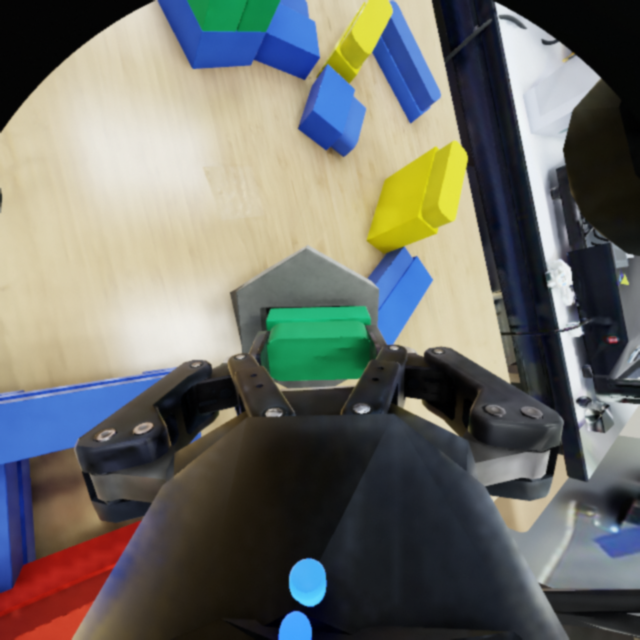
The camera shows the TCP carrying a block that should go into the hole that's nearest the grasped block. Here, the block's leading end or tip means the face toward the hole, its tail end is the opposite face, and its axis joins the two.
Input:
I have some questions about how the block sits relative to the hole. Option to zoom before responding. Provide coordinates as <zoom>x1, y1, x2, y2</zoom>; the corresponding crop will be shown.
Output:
<zoom>210, 190, 430, 410</zoom>
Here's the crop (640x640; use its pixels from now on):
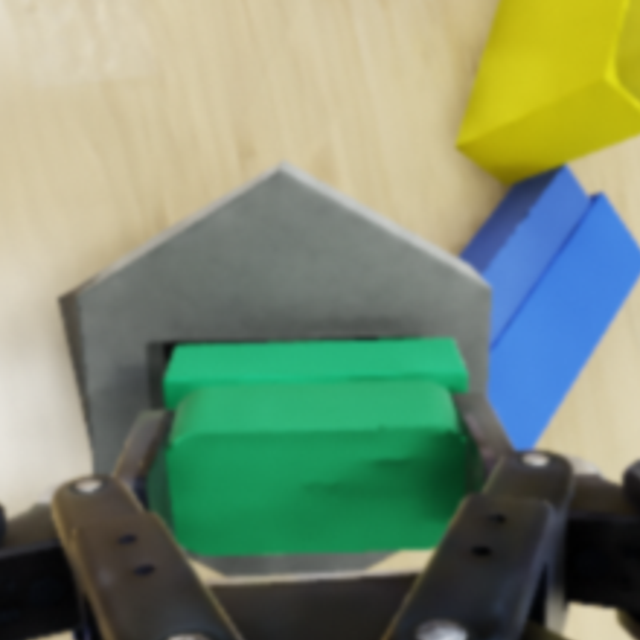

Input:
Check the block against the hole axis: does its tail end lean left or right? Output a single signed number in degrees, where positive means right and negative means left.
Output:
1

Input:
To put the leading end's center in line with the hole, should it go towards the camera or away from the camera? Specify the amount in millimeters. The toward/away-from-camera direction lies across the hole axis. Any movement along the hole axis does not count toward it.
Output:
away, 3 mm

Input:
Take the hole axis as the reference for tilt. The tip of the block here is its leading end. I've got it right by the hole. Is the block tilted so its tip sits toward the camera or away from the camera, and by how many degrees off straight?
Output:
Tip toward the camera, 7°

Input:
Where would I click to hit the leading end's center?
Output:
(315, 403)

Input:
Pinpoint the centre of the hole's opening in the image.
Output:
(287, 406)

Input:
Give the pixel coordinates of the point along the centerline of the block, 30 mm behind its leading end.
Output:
(318, 468)

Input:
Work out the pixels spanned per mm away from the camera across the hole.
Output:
3.9

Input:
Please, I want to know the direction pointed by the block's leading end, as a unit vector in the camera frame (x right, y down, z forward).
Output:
[-0.02, -0.41, 0.91]

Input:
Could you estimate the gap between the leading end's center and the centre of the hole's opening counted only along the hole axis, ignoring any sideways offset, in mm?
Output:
7 mm

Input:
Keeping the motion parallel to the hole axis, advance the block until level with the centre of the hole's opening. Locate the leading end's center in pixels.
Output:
(315, 394)

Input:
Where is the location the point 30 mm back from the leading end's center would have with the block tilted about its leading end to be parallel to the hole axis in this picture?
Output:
(317, 453)
